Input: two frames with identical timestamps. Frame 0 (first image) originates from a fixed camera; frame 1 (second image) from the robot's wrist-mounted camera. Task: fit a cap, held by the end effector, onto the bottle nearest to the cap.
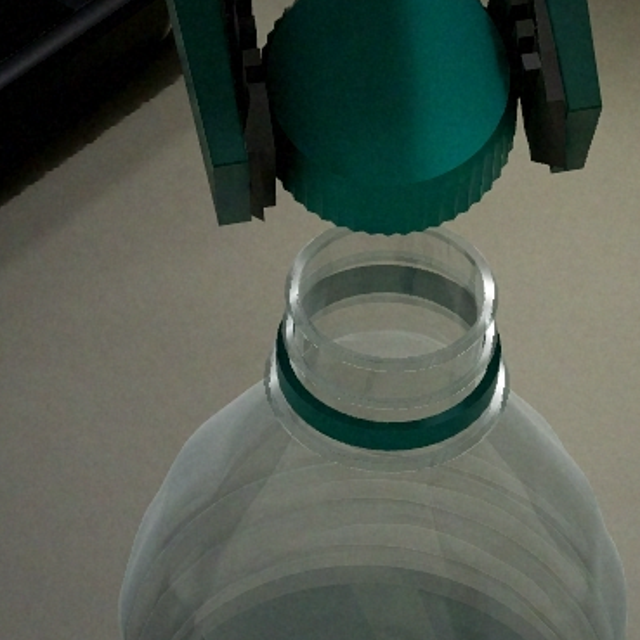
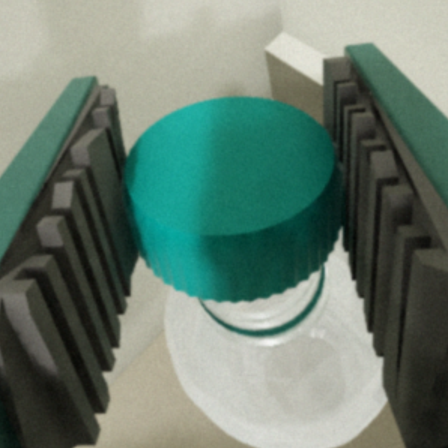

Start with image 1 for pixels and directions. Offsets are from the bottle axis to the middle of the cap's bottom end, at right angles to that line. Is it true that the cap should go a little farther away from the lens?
No
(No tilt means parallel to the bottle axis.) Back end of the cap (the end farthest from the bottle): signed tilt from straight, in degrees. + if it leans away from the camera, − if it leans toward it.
-21°
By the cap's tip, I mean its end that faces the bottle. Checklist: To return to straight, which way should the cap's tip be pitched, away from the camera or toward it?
The tip should be pitched 21° toward the camera.
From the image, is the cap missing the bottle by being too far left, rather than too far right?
Yes
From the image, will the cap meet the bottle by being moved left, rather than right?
No
